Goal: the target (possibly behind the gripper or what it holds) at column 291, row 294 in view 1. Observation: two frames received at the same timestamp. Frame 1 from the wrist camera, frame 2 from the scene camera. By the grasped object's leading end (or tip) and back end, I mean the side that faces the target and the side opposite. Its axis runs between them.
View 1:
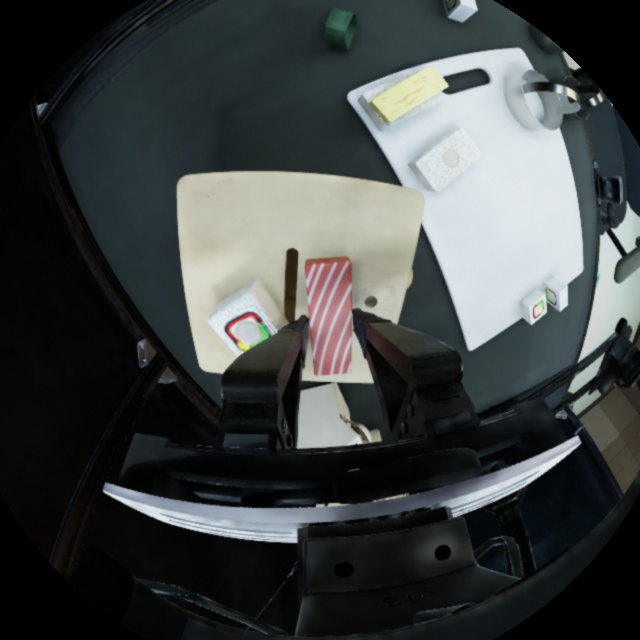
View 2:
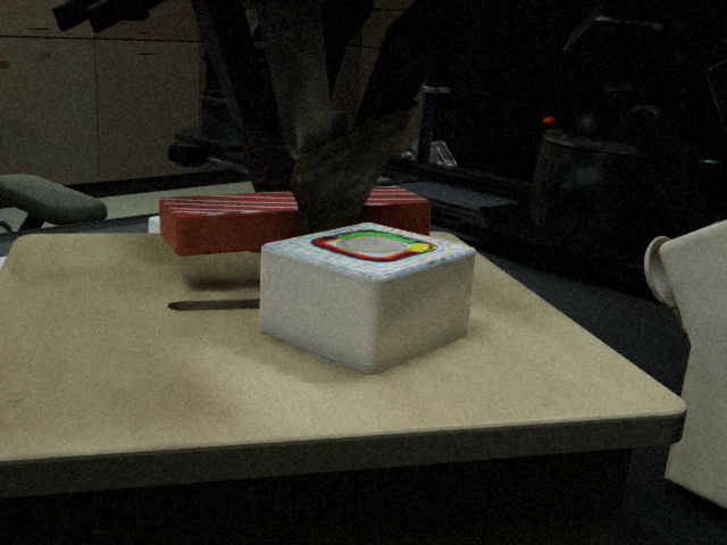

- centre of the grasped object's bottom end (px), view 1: [329, 316]
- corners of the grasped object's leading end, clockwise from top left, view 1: [304, 258], [348, 255], [349, 363], [314, 365]
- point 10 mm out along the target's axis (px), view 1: [289, 301]
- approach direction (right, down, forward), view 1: [-0.02, -0.51, 0.86]
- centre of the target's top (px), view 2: [284, 301]
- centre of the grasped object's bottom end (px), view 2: [297, 236]
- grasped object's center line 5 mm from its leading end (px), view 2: [297, 220]
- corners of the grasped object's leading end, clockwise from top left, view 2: [159, 235], [396, 219], [431, 238], [177, 257]
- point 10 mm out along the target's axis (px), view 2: [285, 265]
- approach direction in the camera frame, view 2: [-0.06, 0.96, 0.29]
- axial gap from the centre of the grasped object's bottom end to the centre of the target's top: 1.13 cm
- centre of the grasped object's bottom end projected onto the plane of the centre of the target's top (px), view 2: [296, 273]
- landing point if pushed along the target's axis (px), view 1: [328, 308]

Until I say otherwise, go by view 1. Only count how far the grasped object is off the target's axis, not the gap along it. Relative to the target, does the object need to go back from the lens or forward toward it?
Forward toward the lens, 9.0 mm.

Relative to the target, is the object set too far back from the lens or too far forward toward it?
Too far back from the lens, 9.0 mm.

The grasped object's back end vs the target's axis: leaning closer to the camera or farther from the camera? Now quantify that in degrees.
1 degree closer

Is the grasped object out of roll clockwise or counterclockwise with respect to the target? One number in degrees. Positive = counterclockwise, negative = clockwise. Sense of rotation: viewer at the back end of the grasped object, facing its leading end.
9

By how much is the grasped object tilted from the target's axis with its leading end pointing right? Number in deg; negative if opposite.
0

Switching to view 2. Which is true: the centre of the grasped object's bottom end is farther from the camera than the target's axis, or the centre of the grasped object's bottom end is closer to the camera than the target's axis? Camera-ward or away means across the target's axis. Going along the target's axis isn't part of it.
farther
